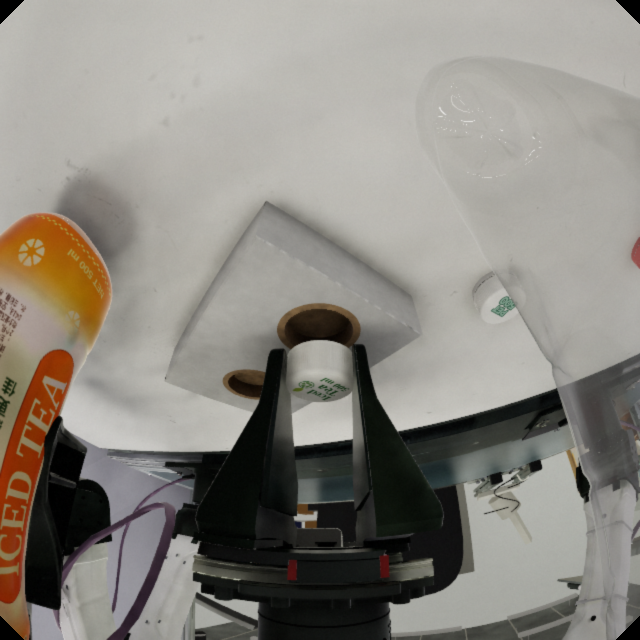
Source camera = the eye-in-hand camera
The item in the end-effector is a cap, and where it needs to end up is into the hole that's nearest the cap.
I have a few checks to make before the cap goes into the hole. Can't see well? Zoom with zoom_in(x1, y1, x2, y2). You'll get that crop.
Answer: zoom_in(270, 290, 400, 420)
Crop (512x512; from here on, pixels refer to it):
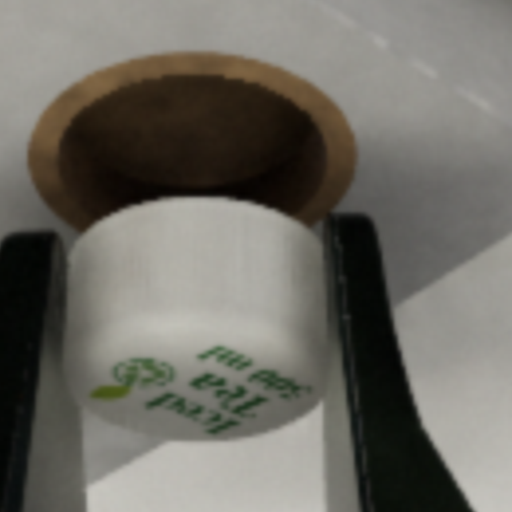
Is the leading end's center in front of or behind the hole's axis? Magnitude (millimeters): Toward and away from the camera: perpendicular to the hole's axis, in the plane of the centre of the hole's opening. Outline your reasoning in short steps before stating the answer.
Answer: Leading end at [198, 273], hole at [192, 167]
Gap along the axis ≈ 9.6 mm
Pushed straight in, it lands at [197, 207]
Its miss has a component of 40.7 px away from the viewer
Scale that way ≈ 5.16 px/mm
Offset = 40.7 / 5.16 = 7.9 mm
Final answer: Behind, 7.9 mm
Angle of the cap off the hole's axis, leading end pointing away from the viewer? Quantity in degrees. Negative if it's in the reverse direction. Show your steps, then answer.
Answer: If it were straight, the cap would be seen about 56° from end-on
It's seen about 57° from end-on
Its rear end leans 57 - 56 = 1° away from the viewer, so its leading end points toward the viewer
Final answer: -1
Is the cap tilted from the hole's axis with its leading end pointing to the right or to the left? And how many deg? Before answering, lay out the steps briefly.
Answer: Leading end at [198, 273]
10 mm back along its center line: [198, 348]
If it were straight, that would be at [199, 347]
The difference has a component of 1.1 px to the left
At about 8.95 px/mm, that's 1.1 / 8.95 = 0.1 mm
Its rear end leans asin(0.1 / 10) = 1° that way, so its leading end points to the right
Final answer: Right, 1 degree
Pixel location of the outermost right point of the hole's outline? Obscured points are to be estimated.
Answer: [327, 165]
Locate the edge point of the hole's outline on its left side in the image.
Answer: [57, 168]
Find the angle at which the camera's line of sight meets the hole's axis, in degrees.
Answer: 51 degrees
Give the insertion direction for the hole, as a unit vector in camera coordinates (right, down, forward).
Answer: [-0.01, -0.75, 0.66]
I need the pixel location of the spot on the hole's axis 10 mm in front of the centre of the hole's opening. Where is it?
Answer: [192, 237]
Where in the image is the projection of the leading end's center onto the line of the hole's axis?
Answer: [192, 234]
